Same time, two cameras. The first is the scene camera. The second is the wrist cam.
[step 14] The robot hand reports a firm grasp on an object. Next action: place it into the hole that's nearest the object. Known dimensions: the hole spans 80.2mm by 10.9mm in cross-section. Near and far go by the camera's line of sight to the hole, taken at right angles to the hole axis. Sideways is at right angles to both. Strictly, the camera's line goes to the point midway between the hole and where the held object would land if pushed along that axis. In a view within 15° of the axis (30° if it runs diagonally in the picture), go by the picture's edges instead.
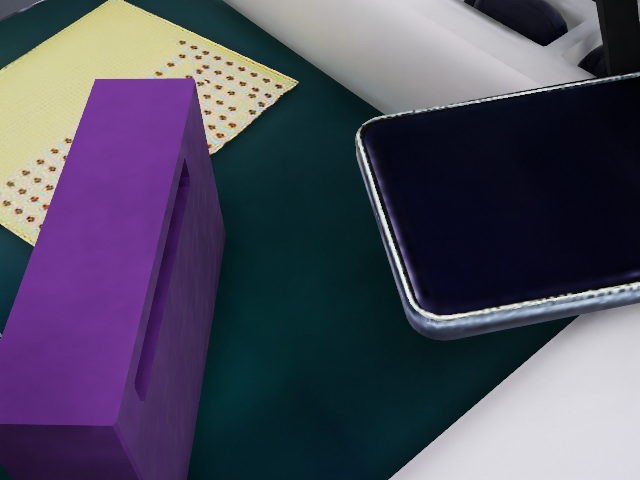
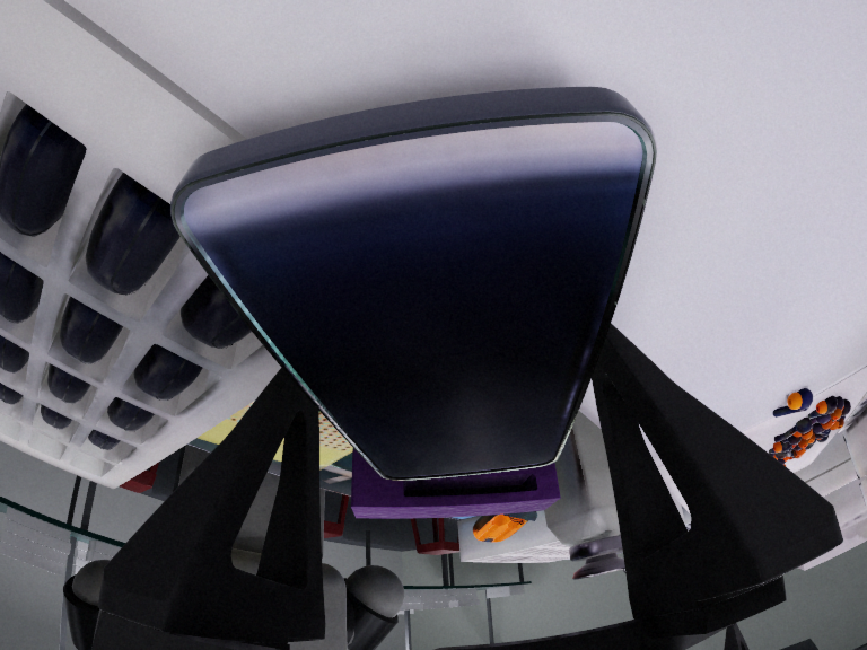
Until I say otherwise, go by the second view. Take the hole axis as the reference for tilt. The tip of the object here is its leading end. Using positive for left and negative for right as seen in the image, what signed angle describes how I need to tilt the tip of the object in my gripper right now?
10°

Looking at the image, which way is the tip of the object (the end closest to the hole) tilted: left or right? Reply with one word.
right

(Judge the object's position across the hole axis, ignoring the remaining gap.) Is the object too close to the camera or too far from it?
Too close

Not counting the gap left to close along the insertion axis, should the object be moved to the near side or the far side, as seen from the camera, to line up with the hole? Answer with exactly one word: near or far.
far

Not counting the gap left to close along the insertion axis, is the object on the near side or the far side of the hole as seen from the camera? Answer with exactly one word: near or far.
near

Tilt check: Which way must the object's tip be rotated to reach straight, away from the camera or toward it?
The tip must be rotated 8° toward the camera.

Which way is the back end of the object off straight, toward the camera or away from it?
Toward the camera, by 8°.

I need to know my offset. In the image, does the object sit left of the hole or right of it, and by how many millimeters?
Left of it, 6 mm

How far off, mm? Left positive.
6 mm
